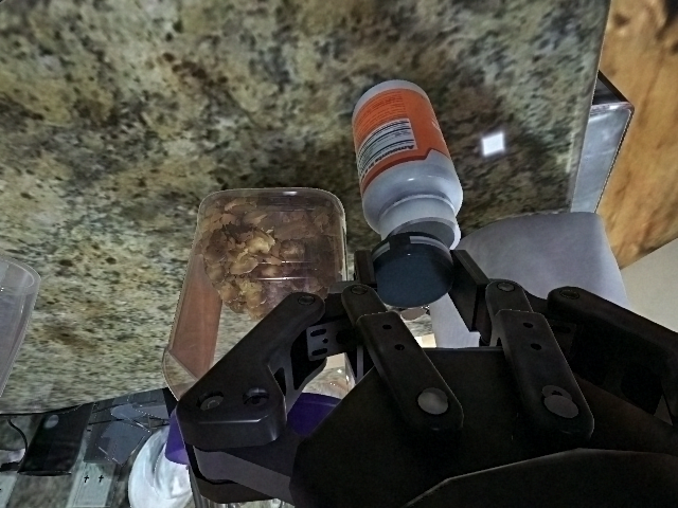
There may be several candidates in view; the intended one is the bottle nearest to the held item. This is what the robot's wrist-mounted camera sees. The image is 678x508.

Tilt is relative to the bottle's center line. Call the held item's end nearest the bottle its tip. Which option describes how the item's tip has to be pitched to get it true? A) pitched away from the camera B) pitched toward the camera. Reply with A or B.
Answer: B
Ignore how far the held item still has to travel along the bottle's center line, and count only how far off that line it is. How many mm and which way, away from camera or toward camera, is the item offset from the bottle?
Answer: 4.3 mm away from the camera.
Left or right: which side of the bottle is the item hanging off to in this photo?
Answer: left
